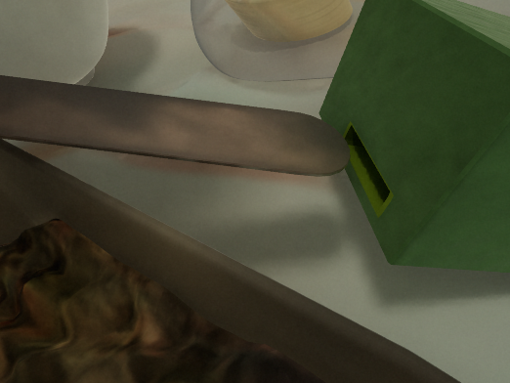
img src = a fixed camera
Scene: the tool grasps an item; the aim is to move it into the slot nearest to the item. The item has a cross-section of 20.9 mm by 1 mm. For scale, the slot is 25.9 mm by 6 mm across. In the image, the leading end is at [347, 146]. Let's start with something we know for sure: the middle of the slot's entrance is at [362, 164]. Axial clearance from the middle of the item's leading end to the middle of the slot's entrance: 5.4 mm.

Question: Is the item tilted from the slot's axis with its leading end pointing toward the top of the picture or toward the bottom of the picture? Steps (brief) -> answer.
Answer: Leading end at [347, 146]
50 mm back along its center line: [111, 117]
If it were straight, that would be at [112, 108]
The difference has a component of 9.1 px toward the bottom of the picture
At about 5.27 px/mm, that's 9.1 / 5.27 = 1.7 mm
Its tail end leans asin(1.7 / 50) = 2° that way, so its leading end points toward the top of the picture
Answer: Up

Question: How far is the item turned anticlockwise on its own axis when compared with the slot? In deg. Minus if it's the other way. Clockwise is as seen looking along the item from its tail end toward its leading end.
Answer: -5

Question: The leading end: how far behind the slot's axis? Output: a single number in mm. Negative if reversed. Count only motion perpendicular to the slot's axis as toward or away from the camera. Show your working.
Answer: Leading end at [347, 146], slot at [362, 164]
Gap along the axis ≈ 5.4 mm
Pushed straight in, it lands at [368, 150]
Its miss has a component of 3.0 px toward the viewer
Scale that way ≈ 2.27 px/mm
Offset = 3.0 / 2.27 = 1.3 mm
Answer: -1.3

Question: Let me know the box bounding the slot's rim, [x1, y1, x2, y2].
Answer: [342, 124, 390, 213]

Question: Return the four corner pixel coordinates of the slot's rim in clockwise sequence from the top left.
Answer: [351, 124], [390, 192], [376, 213], [342, 143]

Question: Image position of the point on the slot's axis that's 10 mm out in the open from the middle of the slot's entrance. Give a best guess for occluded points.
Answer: [324, 158]

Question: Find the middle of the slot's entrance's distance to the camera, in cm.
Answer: 8.3 cm

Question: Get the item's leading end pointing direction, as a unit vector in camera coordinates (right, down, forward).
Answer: [0.97, 0.09, 0.24]
